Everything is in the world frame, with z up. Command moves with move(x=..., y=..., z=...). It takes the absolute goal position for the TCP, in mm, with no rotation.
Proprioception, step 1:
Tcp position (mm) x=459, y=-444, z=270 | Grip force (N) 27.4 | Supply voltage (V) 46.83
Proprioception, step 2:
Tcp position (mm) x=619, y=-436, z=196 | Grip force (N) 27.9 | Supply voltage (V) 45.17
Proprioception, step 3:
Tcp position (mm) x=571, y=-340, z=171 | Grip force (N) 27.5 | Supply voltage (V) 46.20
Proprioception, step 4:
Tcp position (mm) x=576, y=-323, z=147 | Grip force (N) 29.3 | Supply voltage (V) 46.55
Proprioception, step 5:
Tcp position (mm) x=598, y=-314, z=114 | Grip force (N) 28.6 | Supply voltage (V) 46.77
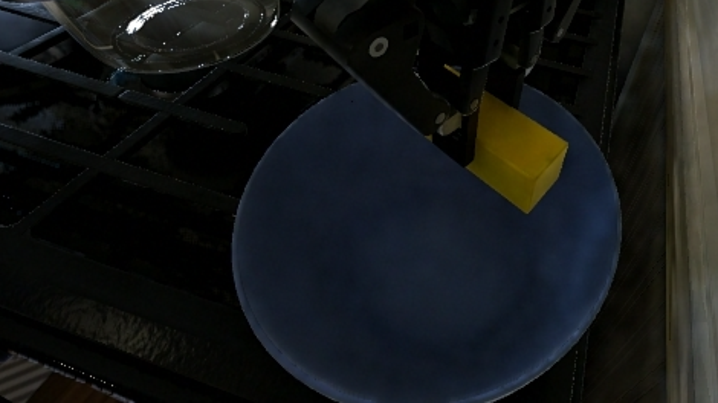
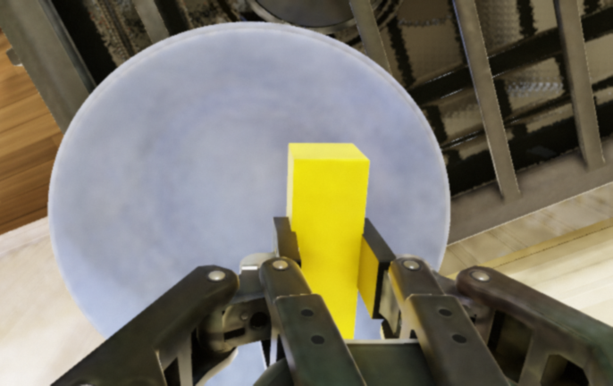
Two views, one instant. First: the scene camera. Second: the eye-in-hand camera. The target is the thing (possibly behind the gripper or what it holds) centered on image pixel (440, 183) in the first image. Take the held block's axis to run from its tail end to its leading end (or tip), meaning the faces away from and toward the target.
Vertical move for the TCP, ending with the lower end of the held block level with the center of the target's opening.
move(x=598, y=-314, z=113)

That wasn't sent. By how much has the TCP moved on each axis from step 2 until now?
x=-21, y=122, z=-82

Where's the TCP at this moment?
x=598, y=-314, z=114

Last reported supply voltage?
46.77 V
